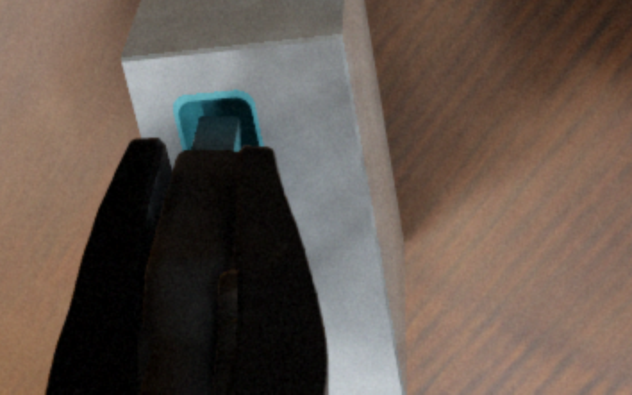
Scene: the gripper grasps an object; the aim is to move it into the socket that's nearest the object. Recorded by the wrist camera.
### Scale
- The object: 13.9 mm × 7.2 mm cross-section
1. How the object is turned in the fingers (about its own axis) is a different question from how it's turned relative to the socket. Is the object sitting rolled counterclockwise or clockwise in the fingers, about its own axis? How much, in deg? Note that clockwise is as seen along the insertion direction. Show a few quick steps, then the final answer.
Across its leading end, its midline runs from [200, 167] to [240, 167]
Square in the fingers, that would run from [200, 166] to [240, 168]
So it's rolled about 1° counterclockwise
Answer: Counterclockwise, 1°
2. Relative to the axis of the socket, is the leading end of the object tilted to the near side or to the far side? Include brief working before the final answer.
Leading end at [220, 167]
30 mm back along its center line: [192, 313]
If it were straight, that would be at [182, 366]
The difference has a component of 49.6 px to the near side
At about 8.47 px/mm, that's 49.6 / 8.47 = 5.9 mm
Its back end leans asin(5.9 / 30) = 11° that way, so its leading end points to the far side
Answer: Far side
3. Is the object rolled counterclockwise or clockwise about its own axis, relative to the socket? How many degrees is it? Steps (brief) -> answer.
Across its leading end, its midline runs from [200, 167] to [240, 167]
Matched to the socket, that would run from [200, 169] to [240, 165]
So it's rolled about 9° clockwise
Answer: Clockwise, 9°
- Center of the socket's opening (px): [224, 155]
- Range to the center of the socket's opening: 14.5 cm
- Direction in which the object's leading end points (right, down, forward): [0.12, -0.28, 0.95]
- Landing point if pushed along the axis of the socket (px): [222, 155]
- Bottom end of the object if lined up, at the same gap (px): [222, 168]
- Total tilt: 11°
